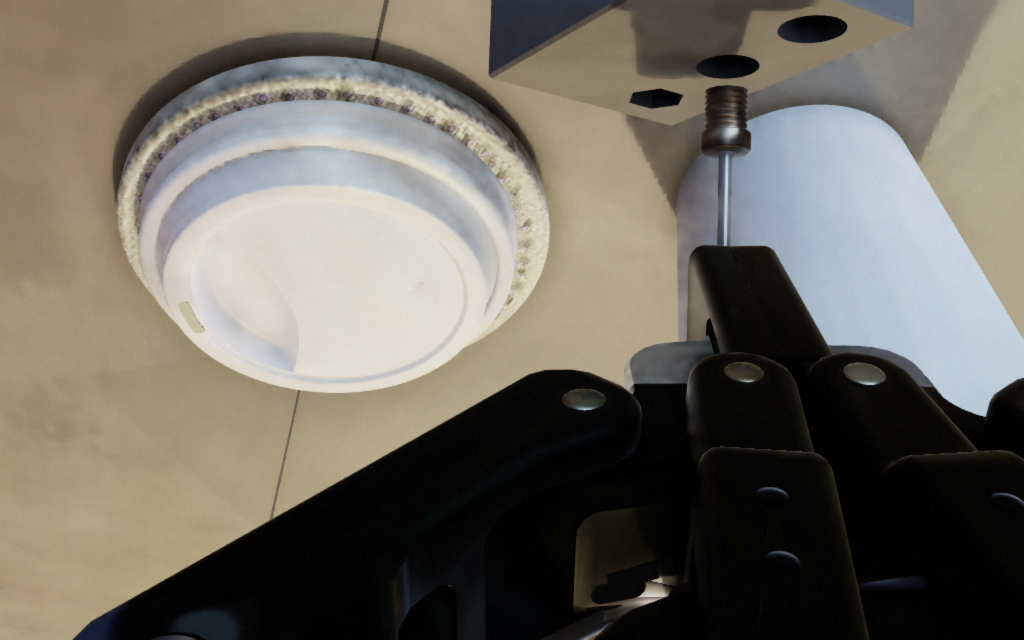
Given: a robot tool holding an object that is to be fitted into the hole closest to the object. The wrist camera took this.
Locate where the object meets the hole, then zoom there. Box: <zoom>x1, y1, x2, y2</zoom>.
<zoom>570, 0, 880, 310</zoom>
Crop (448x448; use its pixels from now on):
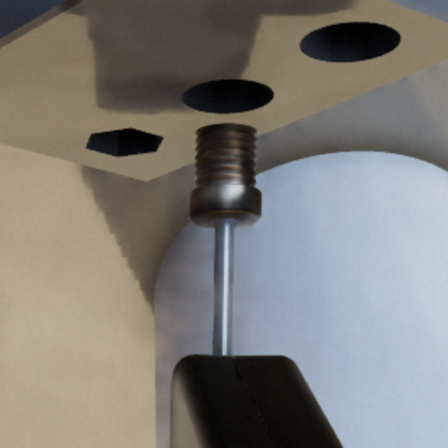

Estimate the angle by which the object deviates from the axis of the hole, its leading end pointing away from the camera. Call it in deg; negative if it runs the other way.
-3.2

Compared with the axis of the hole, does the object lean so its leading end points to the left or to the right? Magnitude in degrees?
Right, 0.6°

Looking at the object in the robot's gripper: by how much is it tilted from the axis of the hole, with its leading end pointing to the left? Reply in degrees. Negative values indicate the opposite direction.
-0.6

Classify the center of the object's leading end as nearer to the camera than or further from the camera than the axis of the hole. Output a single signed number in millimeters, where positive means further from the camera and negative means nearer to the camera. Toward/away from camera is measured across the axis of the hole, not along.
0

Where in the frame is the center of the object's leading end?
(226, 132)

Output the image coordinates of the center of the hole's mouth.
(227, 96)

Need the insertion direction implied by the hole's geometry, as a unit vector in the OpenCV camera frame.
[0.03, -0.99, 0.16]

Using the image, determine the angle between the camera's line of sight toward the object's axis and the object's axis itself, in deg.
72.6°

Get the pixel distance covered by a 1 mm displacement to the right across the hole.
9.6

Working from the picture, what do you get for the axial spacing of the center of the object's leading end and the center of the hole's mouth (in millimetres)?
4 mm

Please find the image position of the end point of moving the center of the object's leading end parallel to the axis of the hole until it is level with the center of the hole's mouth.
(226, 97)
